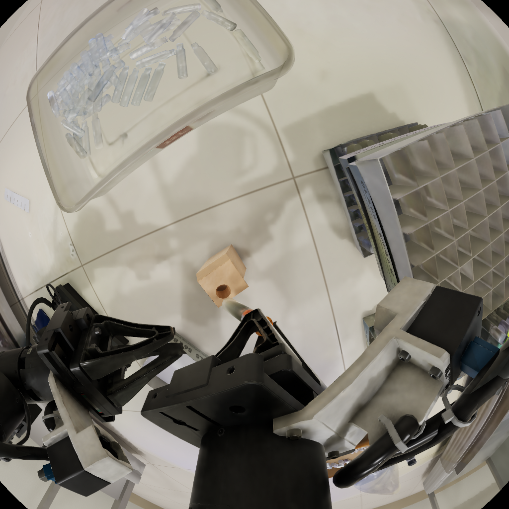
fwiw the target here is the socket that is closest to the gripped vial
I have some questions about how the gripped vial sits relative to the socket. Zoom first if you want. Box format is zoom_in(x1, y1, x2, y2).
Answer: zoom_in(190, 260, 290, 360)
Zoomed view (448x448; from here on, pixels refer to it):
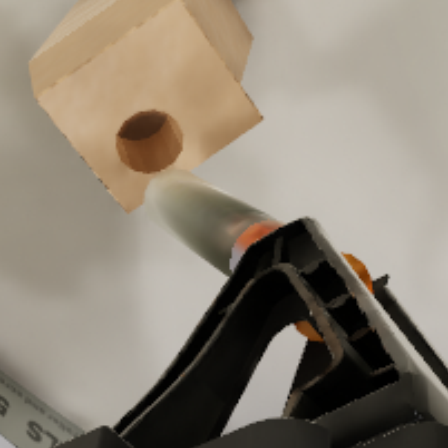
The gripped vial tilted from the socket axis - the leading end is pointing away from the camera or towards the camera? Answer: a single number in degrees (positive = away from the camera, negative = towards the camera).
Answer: +9.2
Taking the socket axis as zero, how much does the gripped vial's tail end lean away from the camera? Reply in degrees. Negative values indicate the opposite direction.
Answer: -9.2
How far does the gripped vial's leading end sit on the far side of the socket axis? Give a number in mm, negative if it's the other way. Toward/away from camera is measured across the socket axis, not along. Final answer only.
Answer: 0
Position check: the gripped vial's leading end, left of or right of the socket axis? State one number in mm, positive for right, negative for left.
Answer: 0
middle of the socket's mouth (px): [149, 142]
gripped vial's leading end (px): [172, 198]
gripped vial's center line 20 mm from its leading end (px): [202, 217]
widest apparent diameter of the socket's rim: 69 px
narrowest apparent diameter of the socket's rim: 62 px
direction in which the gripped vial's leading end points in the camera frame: [-0.43, -0.02, 0.90]
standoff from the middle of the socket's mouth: 32 mm
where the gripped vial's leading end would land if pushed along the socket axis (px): [148, 143]
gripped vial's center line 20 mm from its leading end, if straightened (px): [189, 238]
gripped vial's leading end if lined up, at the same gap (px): [173, 196]
